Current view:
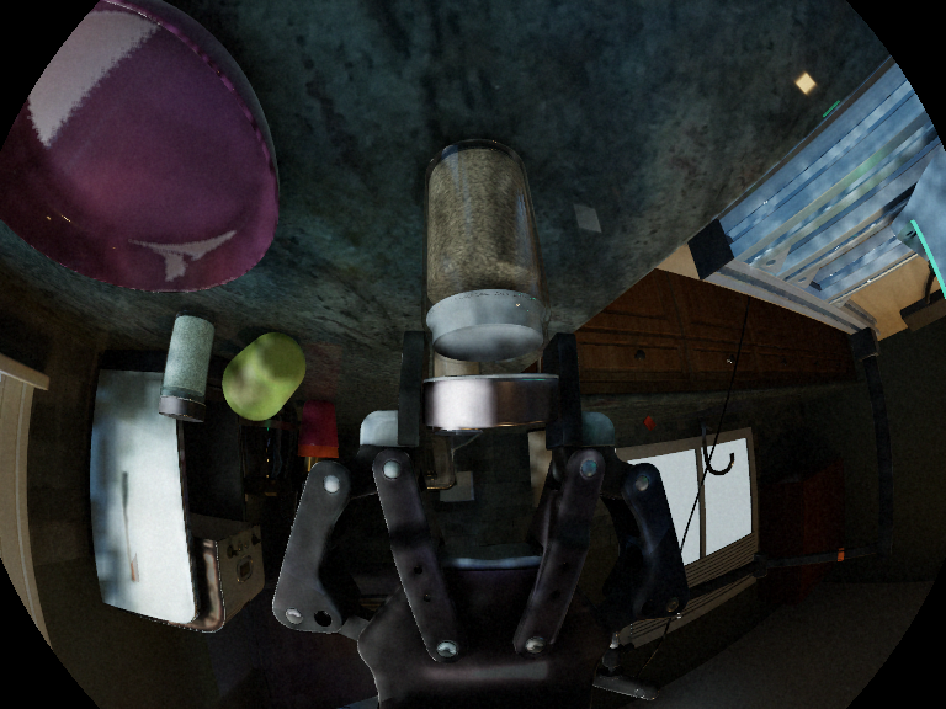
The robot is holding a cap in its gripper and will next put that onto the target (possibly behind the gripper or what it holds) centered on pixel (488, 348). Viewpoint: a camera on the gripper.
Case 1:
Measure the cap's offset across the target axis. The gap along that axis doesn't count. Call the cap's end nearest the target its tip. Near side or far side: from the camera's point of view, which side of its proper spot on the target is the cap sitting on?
Far side

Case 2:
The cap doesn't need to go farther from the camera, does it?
No, it doesn't.

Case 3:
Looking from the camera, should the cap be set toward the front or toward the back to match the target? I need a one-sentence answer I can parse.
It should be set toward the front.

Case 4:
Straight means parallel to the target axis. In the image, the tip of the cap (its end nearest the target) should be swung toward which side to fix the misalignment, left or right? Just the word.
left

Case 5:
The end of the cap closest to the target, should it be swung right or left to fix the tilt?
It should be swung left.

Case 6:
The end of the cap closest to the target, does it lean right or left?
It leans right.

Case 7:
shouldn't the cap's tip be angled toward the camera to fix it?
no
